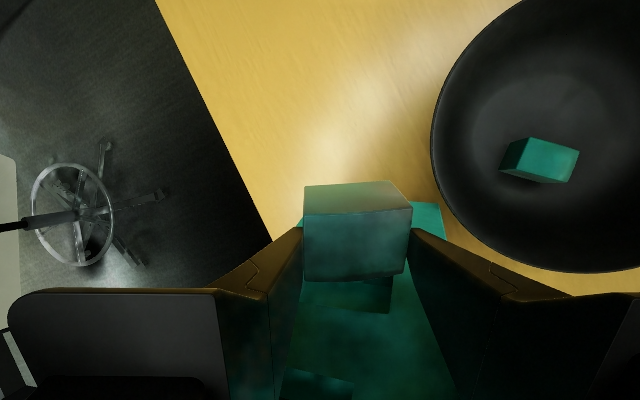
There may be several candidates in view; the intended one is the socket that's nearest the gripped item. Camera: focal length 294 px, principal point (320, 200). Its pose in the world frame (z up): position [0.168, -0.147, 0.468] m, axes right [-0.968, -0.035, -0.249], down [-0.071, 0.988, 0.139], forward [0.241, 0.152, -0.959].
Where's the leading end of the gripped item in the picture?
(349, 258)
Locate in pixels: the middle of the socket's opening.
(342, 278)
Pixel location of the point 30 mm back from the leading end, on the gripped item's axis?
(351, 194)
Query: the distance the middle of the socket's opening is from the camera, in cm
14.4 cm
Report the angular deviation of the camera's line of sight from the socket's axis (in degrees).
52 deg
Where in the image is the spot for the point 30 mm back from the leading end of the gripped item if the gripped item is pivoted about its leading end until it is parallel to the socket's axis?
(349, 195)
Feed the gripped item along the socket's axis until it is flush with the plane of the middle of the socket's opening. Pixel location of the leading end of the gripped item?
(348, 285)
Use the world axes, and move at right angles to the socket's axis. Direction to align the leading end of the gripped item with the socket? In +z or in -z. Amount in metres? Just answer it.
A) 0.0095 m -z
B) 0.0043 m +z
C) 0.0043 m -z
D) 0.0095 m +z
C
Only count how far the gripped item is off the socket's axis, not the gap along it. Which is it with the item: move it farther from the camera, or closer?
Move it farther from the camera, 5.0 mm.
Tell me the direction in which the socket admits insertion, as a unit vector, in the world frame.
[0.00, 0.97, -0.26]
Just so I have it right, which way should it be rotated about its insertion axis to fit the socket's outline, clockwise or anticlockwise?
Clockwise
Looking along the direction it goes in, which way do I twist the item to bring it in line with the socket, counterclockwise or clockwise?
Twist it 20° clockwise.
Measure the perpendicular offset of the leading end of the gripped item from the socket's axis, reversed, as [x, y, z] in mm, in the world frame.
[3.7, -1.1, -4.3]
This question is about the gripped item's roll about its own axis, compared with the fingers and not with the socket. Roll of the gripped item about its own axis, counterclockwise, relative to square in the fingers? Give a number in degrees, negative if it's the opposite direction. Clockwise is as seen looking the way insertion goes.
4
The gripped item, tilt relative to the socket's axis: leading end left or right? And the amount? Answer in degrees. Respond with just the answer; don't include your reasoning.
Left, 1 deg
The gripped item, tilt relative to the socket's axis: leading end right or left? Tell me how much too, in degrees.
Left, 1 deg
